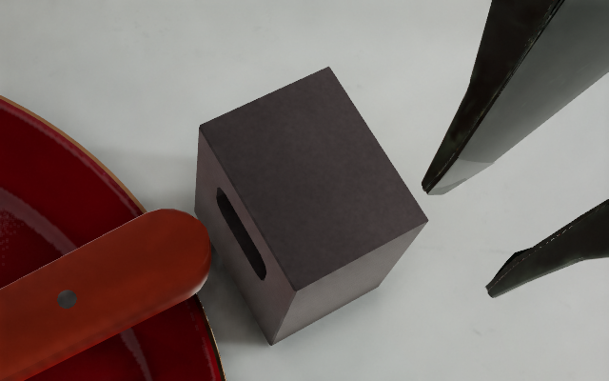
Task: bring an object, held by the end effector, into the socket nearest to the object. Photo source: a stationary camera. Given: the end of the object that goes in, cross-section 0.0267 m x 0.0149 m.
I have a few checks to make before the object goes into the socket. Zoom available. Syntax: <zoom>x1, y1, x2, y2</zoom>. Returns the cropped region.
<zoom>0, 21, 360, 381</zoom>
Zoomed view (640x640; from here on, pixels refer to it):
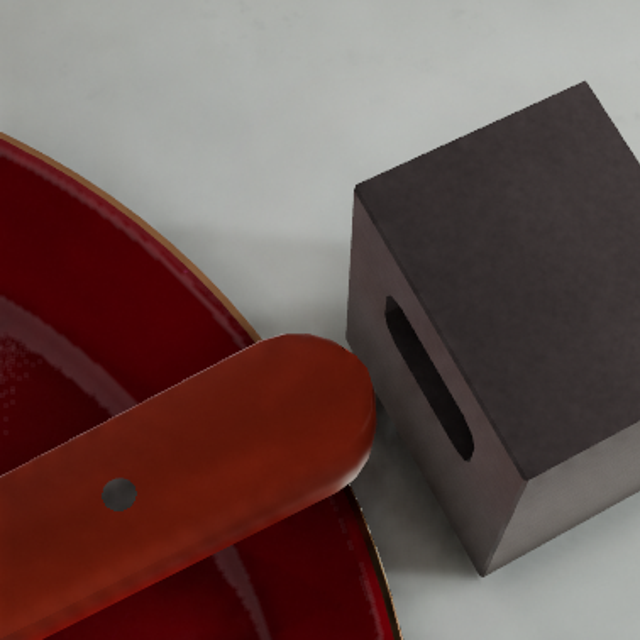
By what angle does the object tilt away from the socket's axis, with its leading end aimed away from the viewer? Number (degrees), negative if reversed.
0.0
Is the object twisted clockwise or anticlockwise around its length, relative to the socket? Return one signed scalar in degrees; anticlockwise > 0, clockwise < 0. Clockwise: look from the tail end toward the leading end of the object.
-1.8
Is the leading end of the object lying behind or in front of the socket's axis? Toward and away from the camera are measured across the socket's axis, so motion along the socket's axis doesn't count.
Behind
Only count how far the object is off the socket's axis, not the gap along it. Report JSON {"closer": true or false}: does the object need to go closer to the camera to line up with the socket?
{"closer": true}
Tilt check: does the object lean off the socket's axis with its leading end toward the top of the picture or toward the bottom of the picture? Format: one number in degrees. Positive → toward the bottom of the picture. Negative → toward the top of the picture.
-0.6
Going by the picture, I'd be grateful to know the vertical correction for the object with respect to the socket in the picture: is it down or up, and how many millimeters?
Down, 4 mm
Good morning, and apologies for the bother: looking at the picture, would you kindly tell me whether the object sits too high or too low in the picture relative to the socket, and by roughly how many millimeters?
Too high, by 4 mm
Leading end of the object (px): (365, 382)
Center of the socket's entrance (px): (428, 379)
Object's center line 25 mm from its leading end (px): (227, 452)
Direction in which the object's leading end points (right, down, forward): [0.85, -0.44, 0.30]
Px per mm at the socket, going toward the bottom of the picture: 6.1
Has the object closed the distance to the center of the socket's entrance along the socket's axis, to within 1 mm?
No
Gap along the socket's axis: 9 mm
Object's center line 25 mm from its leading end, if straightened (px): (226, 451)
